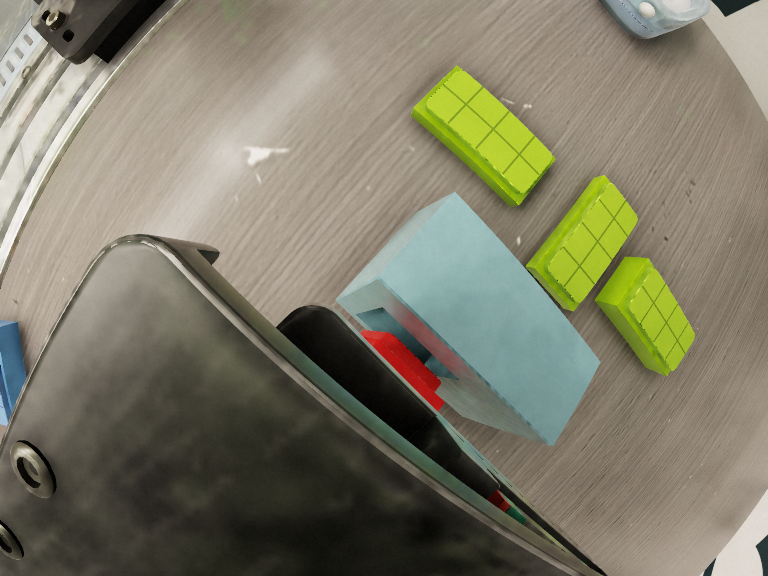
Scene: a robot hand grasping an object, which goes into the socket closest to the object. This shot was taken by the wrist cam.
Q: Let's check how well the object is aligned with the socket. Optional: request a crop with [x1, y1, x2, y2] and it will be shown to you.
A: [340, 270, 530, 460]
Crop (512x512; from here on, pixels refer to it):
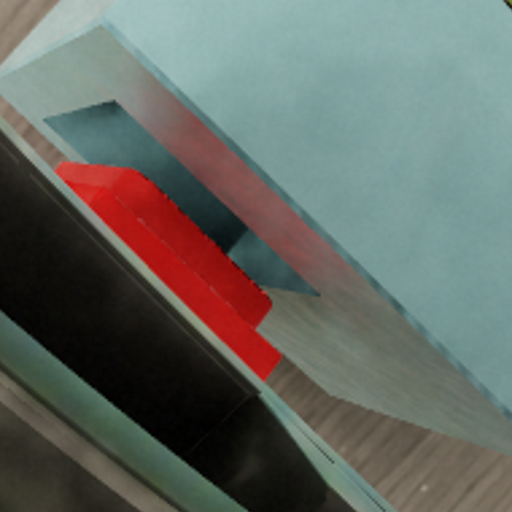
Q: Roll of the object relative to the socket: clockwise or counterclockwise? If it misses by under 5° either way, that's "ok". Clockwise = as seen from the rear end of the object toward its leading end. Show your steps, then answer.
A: Across its leading end, its midline runs from (94, 161) to (229, 293)
Matched to the socket, that would run from (90, 161) to (235, 294)
So it's rolled about 7° clockwise
=> Clockwise
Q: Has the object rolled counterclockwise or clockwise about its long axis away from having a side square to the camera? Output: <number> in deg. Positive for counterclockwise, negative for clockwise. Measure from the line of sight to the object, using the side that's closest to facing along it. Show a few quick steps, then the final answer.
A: Across its leading end, its midline runs from (94, 161) to (229, 293)
Square to the camera, that would run from (84, 166) to (245, 293)
So it's rolled about 24° clockwise
=> -24
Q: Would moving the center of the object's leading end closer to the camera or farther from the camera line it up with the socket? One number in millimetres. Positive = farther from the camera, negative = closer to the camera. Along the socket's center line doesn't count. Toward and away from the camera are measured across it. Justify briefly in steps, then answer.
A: Leading end at (164, 230), socket at (169, 201)
Gap along the axis ≈ 2.9 mm
Pushed straight in, it lands at (178, 213)
Its miss has a component of 3.6 px farther from the camera
Scale that way ≈ 1.71 px/mm
Offset = 3.6 / 1.71 = 2.1 mm
=> -2.1
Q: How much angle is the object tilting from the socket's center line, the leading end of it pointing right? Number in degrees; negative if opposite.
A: -1
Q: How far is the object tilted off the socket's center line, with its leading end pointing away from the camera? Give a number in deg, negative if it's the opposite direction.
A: 2
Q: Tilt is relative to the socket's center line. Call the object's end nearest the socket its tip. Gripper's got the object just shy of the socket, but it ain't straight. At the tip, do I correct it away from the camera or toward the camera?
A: Toward
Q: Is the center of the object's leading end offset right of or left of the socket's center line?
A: Right
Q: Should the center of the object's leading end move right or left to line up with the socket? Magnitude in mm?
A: 1.8 mm left
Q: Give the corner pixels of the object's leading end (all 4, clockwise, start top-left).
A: (57, 158), (140, 165), (284, 308), (183, 279)
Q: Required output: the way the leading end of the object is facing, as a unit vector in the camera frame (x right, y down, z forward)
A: [0.62, -0.71, 0.33]
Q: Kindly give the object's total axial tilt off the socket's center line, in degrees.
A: 2
